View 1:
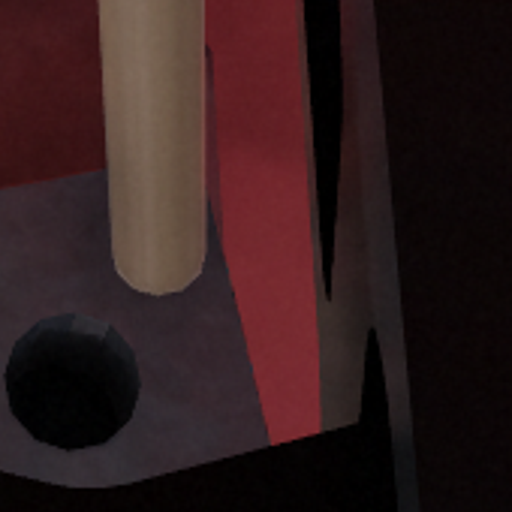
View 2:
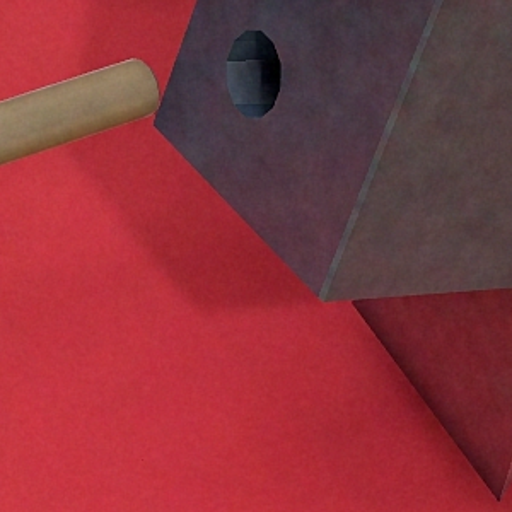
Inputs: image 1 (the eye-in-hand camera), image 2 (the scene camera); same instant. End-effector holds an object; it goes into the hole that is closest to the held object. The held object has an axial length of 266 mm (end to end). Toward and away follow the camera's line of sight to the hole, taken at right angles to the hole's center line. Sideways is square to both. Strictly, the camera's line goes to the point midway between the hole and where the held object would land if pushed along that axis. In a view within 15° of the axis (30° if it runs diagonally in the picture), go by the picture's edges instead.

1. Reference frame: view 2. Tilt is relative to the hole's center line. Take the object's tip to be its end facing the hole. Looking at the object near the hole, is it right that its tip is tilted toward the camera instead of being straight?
Yes

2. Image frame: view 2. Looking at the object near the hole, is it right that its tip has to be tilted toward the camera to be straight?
No

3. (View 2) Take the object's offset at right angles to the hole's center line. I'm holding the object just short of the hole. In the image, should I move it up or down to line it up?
up

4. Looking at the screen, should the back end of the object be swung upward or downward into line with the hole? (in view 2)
upward

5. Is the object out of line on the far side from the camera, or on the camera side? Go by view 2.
On the far side from the camera, 9 mm.

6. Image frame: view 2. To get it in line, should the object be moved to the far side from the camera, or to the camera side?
To the camera side, 9 mm.
